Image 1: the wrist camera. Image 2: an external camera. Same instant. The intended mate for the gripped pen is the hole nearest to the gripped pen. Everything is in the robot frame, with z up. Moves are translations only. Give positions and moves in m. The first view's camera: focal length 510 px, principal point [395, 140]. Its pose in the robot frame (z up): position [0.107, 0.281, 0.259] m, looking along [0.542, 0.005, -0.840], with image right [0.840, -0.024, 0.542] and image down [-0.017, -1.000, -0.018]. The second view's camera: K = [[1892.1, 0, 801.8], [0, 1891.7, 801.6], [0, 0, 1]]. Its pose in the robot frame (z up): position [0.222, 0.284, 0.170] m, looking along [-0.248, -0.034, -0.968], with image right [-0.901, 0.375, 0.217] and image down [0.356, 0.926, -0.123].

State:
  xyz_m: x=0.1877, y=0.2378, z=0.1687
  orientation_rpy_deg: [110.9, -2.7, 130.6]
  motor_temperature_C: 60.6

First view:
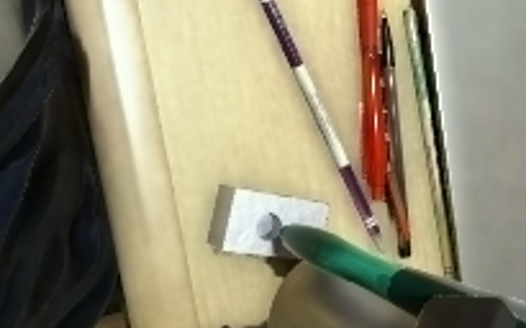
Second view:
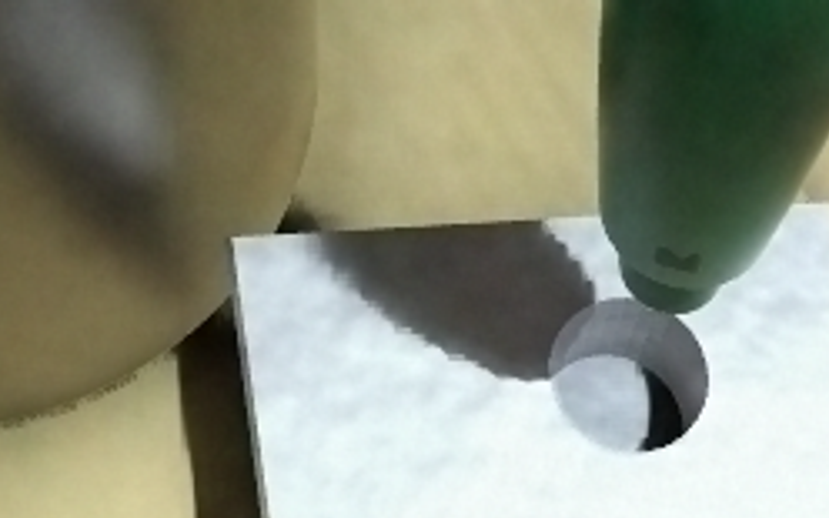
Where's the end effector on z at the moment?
0.1687 m
